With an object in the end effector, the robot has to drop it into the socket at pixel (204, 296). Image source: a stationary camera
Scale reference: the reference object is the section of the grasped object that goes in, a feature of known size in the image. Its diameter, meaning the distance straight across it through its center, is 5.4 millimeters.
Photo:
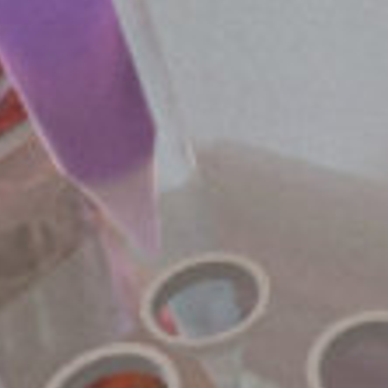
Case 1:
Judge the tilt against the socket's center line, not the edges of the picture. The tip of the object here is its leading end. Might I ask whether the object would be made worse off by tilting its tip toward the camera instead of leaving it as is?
No
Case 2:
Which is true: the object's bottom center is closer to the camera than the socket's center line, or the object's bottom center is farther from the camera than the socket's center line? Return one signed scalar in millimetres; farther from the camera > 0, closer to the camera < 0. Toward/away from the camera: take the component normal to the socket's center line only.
7.6
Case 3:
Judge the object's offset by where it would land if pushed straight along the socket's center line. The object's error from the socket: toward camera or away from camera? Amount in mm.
Away from camera, 7.6 mm.
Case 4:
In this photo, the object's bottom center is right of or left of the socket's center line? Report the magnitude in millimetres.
left, 3.9 mm
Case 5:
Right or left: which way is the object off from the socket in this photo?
It's off to the left.
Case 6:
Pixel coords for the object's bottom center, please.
(155, 257)
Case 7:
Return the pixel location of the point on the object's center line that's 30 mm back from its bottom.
(48, 14)
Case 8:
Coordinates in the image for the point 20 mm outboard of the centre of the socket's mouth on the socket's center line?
(158, 132)
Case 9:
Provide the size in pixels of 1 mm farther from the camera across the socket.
6.4
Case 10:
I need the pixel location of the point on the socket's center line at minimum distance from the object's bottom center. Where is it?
(202, 290)
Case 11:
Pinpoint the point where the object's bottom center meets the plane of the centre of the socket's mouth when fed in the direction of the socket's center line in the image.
(156, 263)
